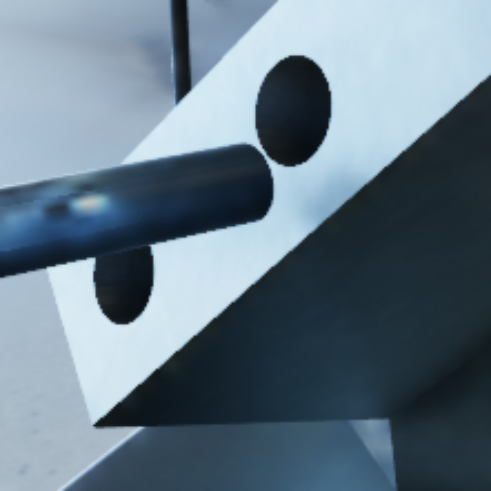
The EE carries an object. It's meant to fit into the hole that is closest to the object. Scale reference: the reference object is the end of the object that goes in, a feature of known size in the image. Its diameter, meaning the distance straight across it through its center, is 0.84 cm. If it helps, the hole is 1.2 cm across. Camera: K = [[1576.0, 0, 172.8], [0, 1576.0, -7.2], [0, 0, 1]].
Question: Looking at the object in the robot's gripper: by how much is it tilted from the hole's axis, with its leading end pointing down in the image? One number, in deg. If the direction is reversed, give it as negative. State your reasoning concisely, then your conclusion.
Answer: Leading end at (250, 181)
20 mm back along its center line: (90, 214)
If it were straight, that would be at (97, 167)
The difference has a component of 47.6 px down in the image
At about 10.33 px/mm, that's 47.6 / 10.33 = 4.6 mm
Its rear end leans asin(4.6 / 20) = 13° that way, so its leading end points up in the image
Answer: -13
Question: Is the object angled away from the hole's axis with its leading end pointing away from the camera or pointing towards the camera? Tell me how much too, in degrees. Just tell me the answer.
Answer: towards, 3 deg
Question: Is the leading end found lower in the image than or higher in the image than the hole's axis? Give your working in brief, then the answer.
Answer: Leading end at (250, 181), hole at (292, 110)
Gap along the axis ≈ 4.4 mm
Pushed straight in, it lands at (281, 184)
Its miss has a component of 74.8 px down in the image
Scale that way ≈ 9.39 px/mm
Offset = 74.8 / 9.39 = 8.0 mm
Answer: lower
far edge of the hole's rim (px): (255, 107)
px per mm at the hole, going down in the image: 9.4
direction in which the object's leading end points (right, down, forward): [0.81, -0.09, 0.58]
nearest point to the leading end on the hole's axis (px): (262, 106)
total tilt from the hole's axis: 14 deg
